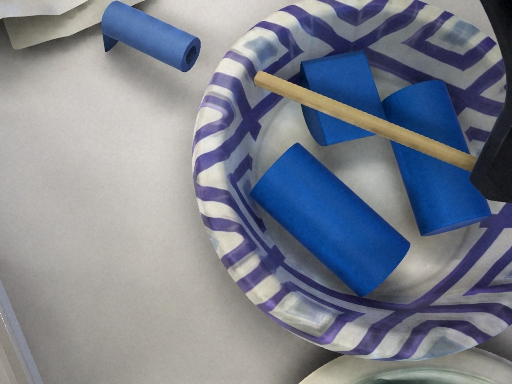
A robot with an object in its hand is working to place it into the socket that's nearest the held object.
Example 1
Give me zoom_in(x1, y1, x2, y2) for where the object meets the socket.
zoom_in(150, 0, 330, 180)
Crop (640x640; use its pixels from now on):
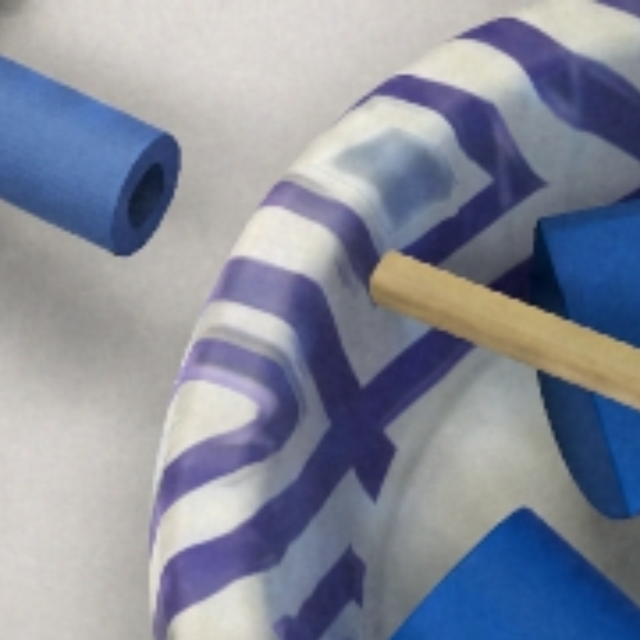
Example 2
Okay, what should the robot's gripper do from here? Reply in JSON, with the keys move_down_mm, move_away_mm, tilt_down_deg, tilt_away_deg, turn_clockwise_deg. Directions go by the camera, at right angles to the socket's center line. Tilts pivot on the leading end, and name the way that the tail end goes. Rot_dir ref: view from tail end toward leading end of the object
{"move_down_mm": 3.1, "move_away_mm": 6.8, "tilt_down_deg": 3, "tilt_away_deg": 6, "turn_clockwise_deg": 0}
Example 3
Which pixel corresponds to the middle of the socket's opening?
(146, 196)
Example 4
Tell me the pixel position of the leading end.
(381, 275)
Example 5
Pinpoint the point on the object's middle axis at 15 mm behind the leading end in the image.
(503, 325)
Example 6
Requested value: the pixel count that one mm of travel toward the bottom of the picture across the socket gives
8.9
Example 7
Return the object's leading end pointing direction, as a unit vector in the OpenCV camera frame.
[-0.86, -0.41, 0.31]
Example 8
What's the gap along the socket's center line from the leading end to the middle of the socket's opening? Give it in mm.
31.1 mm
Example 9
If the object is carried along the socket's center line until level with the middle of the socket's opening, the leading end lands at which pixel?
(135, 160)
